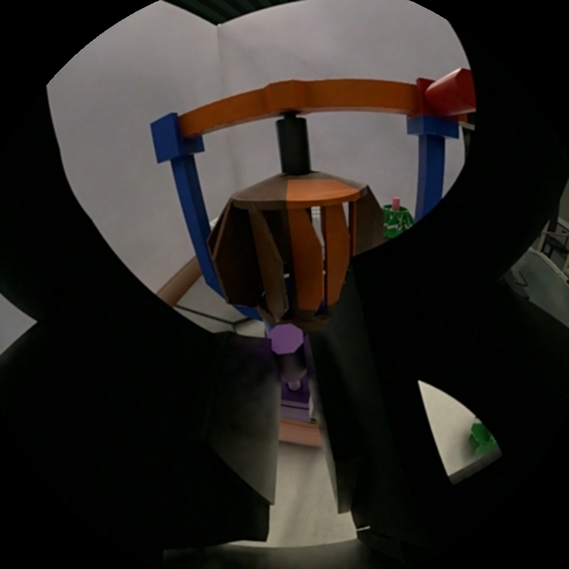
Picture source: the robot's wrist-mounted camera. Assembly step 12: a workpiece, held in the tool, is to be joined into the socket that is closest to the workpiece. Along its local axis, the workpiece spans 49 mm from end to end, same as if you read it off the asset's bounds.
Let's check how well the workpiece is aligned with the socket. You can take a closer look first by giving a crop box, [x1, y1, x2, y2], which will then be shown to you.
[260, 320, 360, 420]
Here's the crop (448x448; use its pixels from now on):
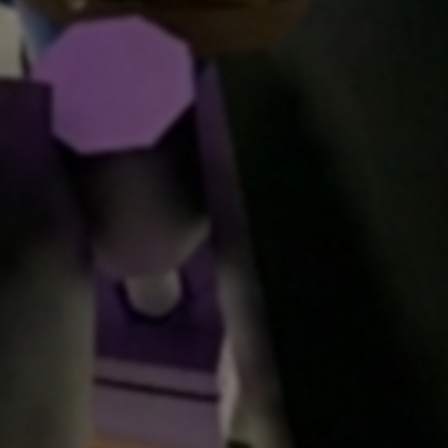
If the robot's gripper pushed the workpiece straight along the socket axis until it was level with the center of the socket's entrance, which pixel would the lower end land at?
(158, 310)
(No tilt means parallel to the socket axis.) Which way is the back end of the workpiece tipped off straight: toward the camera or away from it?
The back end is tipped toward the camera.
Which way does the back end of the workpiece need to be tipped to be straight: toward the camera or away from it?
The back end needs to be tipped away from the camera.
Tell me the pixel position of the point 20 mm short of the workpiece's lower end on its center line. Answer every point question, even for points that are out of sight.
(142, 235)
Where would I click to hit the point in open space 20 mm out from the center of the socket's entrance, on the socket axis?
(141, 214)
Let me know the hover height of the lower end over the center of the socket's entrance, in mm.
1.7
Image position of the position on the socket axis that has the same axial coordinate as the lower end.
(154, 289)
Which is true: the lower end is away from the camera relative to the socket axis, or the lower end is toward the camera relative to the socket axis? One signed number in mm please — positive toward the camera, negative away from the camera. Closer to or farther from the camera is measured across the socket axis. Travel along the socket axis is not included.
+2.4
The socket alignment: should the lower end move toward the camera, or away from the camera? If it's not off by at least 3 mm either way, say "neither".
neither
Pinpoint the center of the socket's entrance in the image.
(155, 295)
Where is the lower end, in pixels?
(157, 305)
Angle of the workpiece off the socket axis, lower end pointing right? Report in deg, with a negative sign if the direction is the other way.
+1
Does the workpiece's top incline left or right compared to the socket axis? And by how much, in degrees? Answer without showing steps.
1° left
